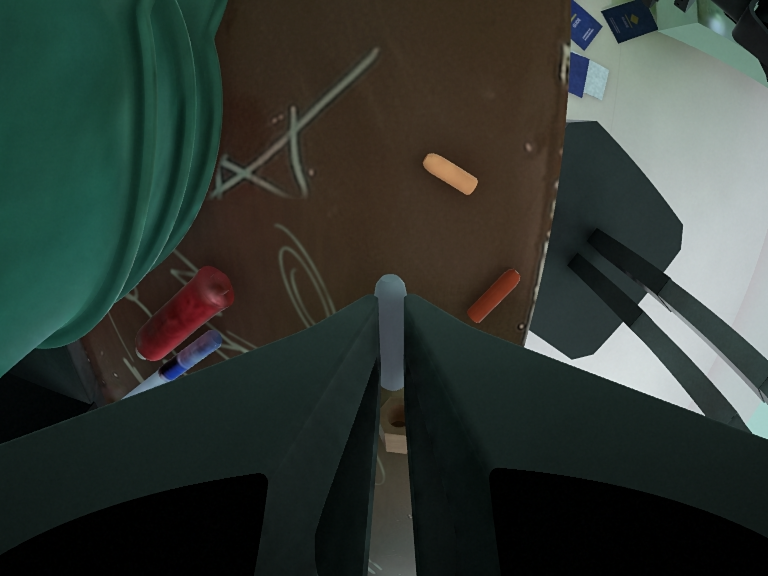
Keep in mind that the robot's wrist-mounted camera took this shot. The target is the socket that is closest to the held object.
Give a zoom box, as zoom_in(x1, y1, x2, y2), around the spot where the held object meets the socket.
zoom_in(230, 250, 470, 490)
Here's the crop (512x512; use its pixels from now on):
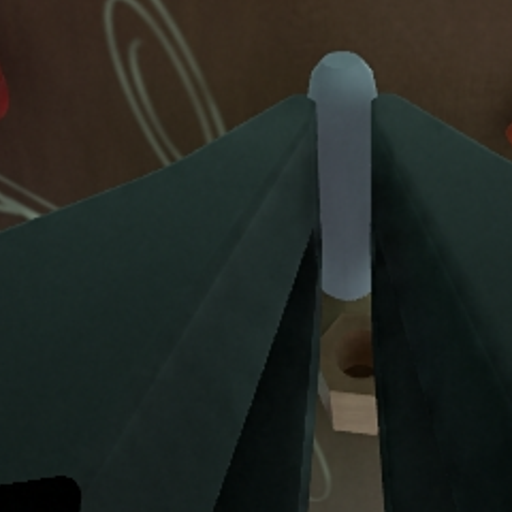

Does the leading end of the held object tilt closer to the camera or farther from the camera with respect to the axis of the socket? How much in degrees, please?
closer, 23.3 deg

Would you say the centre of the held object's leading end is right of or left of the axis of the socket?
left

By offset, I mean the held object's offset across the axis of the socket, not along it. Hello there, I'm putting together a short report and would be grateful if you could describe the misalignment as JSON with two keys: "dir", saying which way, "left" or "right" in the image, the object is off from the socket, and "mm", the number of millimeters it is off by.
{"dir": "left", "mm": 1.6}
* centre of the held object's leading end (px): (348, 283)
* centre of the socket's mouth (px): (360, 353)
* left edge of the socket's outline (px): (334, 354)
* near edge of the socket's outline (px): (360, 378)
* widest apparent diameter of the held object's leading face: 59 px
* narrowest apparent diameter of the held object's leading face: 40 px
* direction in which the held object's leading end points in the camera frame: [0.04, 0.88, 0.47]
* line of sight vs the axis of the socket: 18.7 deg
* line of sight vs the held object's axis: 47.2 deg
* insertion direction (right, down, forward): [0.03, 0.63, 0.78]
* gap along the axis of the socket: 26.1 mm
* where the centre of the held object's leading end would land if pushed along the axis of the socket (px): (349, 355)
